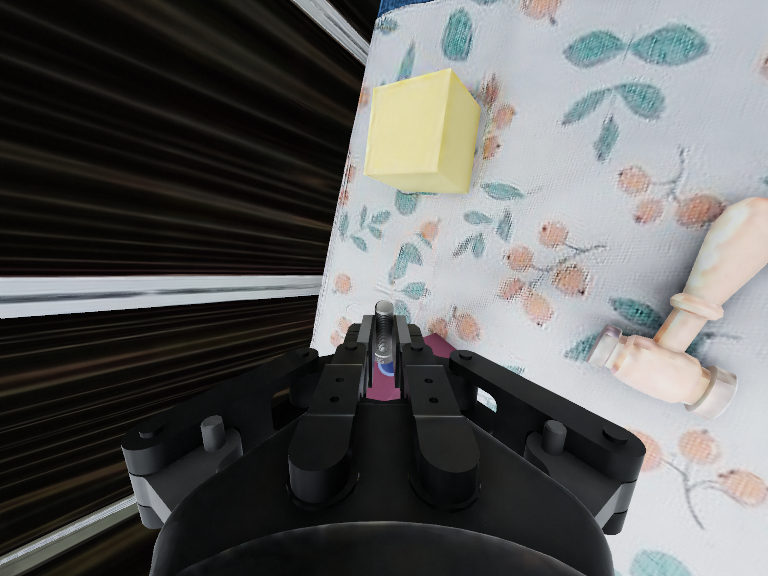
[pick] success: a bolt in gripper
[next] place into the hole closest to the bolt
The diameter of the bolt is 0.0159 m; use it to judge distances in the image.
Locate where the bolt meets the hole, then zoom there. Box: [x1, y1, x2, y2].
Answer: [310, 280, 440, 410]
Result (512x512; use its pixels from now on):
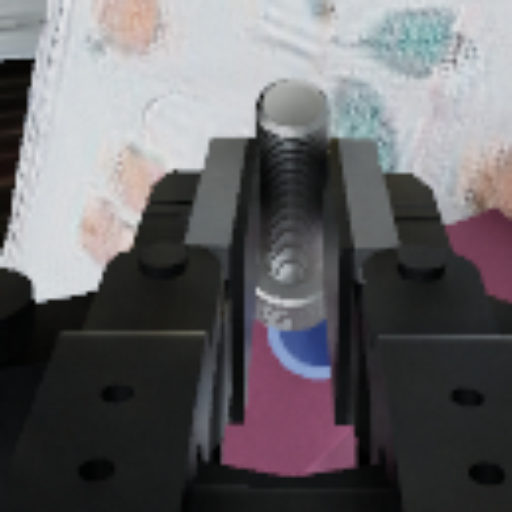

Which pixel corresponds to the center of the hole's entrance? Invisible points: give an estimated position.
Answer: (323, 315)

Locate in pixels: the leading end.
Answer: (291, 287)

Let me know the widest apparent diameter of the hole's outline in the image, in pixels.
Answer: 104 px

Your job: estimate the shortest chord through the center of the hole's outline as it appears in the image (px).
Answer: 92 px

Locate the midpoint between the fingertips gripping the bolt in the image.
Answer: (291, 223)

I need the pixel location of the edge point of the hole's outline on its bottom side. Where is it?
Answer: (324, 367)

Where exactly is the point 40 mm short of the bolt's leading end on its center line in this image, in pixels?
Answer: (292, 145)

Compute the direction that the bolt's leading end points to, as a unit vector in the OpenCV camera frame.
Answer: [0.00, 0.65, 0.76]

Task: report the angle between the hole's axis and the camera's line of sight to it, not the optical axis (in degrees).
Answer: 26.8°

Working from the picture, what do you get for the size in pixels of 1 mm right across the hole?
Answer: 5.4

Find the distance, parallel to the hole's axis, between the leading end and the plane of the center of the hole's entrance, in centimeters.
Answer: 1.59 cm

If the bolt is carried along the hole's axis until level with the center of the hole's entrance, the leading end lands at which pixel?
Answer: (326, 315)

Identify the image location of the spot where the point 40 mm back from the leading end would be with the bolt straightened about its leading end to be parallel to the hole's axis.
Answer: (174, 199)

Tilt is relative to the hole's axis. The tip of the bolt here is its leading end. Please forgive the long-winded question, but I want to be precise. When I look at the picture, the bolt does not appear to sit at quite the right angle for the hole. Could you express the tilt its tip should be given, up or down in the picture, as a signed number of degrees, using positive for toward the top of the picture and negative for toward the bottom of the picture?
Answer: +9.7°

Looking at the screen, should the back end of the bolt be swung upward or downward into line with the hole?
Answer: downward

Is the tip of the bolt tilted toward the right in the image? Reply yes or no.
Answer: no
